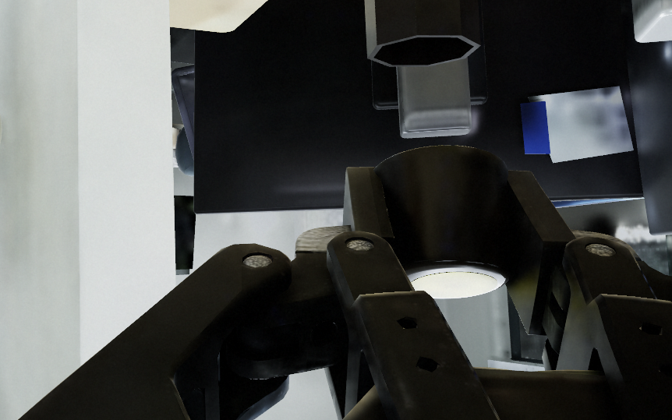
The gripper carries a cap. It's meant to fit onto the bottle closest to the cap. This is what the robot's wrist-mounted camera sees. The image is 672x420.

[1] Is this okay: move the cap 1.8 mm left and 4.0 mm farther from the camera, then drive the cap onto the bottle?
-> Not yet. That move goes the wrong way. Tilt the cap's tail end 18.7 degrees farther from the camera, pivoting on its leading end. Move the cap 1.8 mm left and 4.0 mm closer to the camera. Then push it straight on.
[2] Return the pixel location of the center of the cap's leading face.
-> x=437, y=176
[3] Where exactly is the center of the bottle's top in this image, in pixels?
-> x=423, y=52
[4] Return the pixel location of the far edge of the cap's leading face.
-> x=439, y=203
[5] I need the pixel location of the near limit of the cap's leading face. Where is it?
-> x=436, y=144
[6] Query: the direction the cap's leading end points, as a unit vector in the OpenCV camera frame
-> [0.02, -0.91, 0.42]
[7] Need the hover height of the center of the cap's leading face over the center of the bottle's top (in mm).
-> 29.2
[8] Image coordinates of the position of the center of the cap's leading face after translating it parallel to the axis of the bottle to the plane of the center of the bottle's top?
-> x=430, y=56
